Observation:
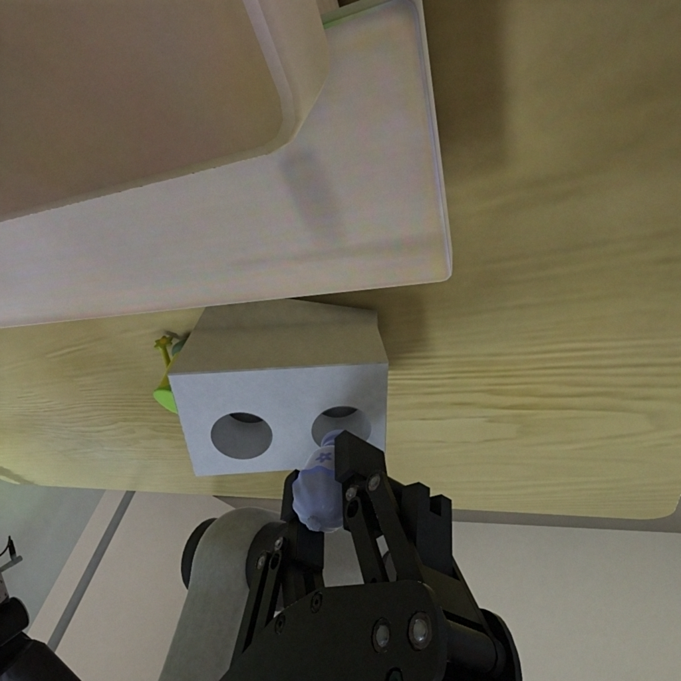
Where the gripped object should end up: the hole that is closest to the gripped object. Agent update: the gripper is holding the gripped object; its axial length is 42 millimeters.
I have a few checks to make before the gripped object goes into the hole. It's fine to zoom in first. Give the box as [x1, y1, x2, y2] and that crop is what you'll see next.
[260, 350, 480, 570]
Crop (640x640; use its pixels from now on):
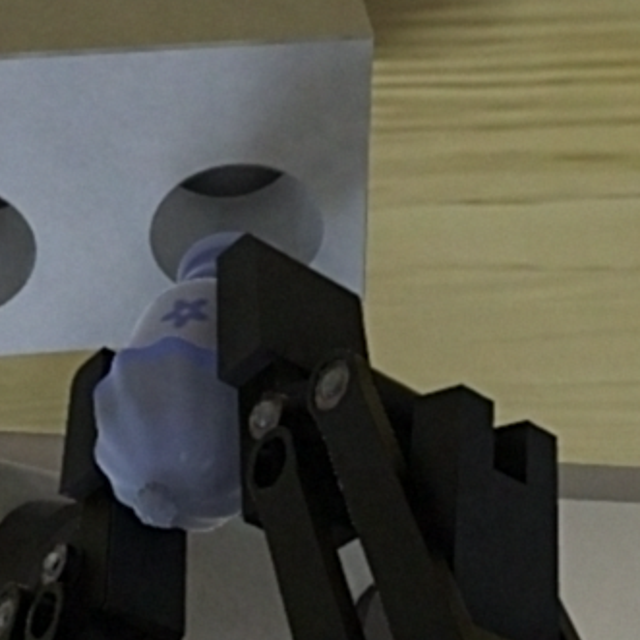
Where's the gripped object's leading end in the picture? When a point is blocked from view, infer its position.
[245, 290]
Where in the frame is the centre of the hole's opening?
[237, 234]
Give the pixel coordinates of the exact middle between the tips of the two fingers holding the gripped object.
[208, 348]
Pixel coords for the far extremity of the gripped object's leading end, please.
[248, 348]
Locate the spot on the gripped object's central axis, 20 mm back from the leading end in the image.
[205, 384]
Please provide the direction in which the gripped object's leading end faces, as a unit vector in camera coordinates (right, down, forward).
[0.26, -0.35, 0.90]
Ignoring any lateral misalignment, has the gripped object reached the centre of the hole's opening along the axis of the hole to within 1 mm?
No
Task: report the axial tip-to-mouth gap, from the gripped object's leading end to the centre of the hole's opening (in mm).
11.7
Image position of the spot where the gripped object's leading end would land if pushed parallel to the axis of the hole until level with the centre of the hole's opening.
[240, 235]
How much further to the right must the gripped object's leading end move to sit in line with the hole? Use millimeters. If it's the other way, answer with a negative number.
-0.4
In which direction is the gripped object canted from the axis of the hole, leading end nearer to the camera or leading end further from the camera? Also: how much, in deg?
8 degrees further
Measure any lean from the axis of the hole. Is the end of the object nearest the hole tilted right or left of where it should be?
right
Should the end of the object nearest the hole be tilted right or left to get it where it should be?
left
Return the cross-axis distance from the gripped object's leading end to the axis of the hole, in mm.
0.5
